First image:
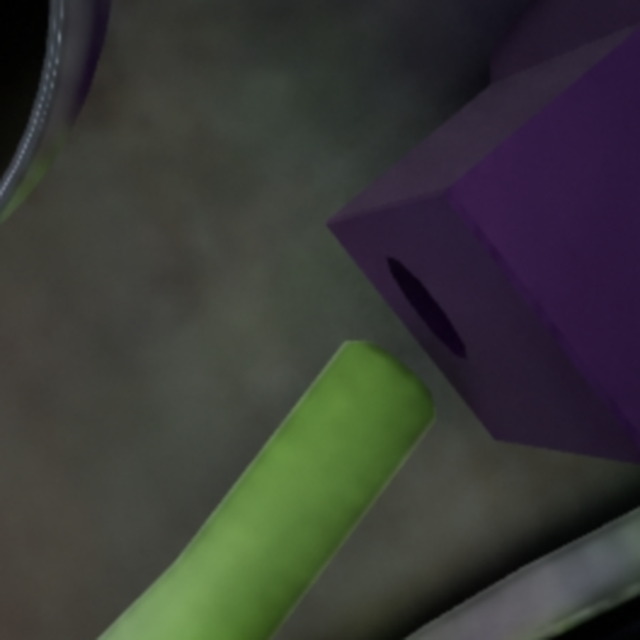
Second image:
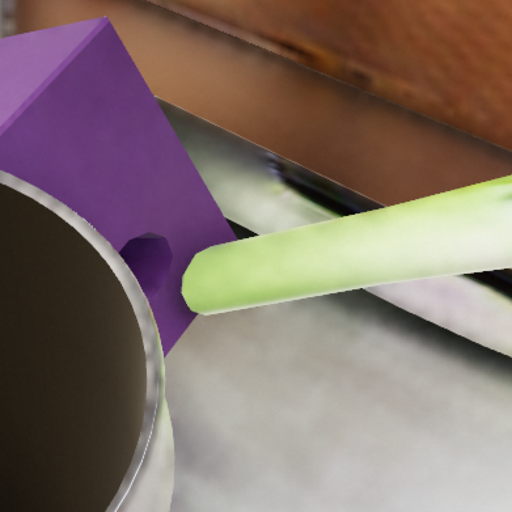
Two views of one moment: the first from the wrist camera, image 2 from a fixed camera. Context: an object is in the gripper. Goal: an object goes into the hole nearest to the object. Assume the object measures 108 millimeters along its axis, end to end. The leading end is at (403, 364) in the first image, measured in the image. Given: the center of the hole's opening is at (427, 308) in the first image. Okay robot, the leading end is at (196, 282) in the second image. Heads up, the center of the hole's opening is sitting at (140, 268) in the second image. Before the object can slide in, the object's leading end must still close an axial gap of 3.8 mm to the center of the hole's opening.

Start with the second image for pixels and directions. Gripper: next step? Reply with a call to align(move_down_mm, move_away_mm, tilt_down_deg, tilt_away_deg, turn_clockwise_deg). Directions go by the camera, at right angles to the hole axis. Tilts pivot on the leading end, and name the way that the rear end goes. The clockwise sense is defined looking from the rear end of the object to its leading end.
align(-1.7, -6.6, 10, -6, 0)
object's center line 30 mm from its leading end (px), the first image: (208, 619)
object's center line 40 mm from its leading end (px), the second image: (480, 226)
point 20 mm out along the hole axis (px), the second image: (256, 271)
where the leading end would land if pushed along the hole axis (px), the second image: (175, 282)
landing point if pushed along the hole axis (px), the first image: (433, 338)
